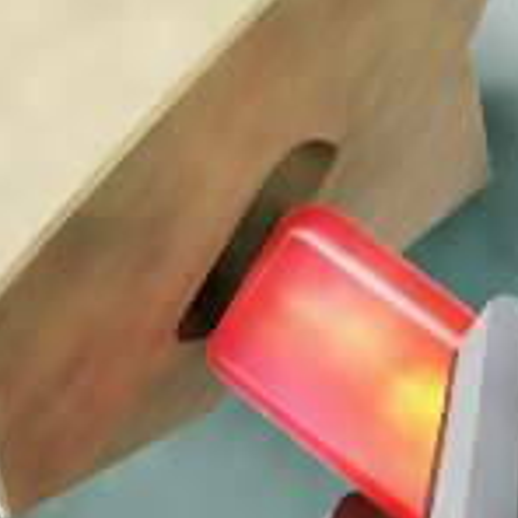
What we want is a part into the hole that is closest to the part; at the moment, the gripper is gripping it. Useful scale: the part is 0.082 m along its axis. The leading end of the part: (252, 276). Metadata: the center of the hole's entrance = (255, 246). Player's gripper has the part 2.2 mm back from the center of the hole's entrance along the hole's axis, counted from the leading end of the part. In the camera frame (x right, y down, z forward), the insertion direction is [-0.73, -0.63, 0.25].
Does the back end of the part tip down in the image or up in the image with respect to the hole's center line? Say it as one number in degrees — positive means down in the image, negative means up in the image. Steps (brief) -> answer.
Leading end at (252, 276)
20 mm back along its center line: (393, 389)
If it were straight, that would be at (387, 396)
The difference has a component of 8.9 px up in the image
At about 9.4 px/mm, that's 8.9 / 9.4 = 0.9 mm
Its back end leans asin(0.9 / 20) = 3° that way, so its leading end points down in the image
So: -3

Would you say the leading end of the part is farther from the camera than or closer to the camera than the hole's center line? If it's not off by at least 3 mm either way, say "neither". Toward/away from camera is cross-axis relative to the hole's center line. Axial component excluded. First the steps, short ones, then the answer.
Leading end at (252, 276), hole at (255, 246)
Gap along the axis ≈ 2.2 mm
Pushed straight in, it lands at (238, 264)
Its miss has a component of 1.2 px closer to the camera
Scale that way ≈ 2.84 px/mm
Offset = 1.2 / 2.84 = 0.4 mm
So: neither
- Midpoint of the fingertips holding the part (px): (480, 504)
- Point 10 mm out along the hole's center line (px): (320, 303)
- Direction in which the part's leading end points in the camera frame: [-0.77, -0.60, 0.23]
